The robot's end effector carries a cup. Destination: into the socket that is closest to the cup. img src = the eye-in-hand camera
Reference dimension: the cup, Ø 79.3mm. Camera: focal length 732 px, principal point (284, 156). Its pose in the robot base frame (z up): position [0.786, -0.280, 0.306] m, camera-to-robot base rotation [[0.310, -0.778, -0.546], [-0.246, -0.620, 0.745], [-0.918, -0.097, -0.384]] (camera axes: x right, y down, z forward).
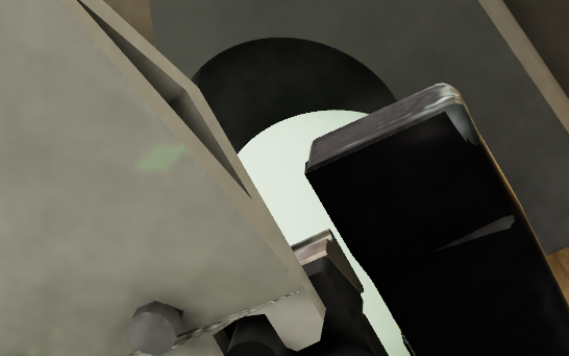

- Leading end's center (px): (334, 212)
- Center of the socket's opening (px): (290, 149)
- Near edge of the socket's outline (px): (313, 40)
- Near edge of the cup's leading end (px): (360, 110)
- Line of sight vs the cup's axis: 35.1 degrees
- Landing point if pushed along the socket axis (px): (336, 198)
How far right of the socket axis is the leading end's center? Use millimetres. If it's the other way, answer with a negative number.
19.6
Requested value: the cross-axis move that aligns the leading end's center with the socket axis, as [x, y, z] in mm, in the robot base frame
[12.3, 9.1, 19.5]
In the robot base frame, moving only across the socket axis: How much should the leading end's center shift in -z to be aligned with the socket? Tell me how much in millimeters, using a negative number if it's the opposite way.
-19.5
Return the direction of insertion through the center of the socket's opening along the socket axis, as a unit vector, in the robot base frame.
[0.00, 0.91, -0.42]
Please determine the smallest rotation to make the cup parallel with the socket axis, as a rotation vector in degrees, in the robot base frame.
[-7, -2, -3]
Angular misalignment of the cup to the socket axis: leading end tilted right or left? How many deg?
Left, 7.7 degrees
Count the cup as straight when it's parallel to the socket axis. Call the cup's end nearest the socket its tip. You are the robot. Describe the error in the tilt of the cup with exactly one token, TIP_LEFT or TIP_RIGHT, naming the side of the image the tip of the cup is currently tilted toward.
TIP_LEFT
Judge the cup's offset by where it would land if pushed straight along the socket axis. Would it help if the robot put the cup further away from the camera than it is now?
No
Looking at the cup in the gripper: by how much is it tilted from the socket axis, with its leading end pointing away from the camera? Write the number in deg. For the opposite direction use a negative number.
2.6
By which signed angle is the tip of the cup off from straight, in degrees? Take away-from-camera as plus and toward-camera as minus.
+2.6°
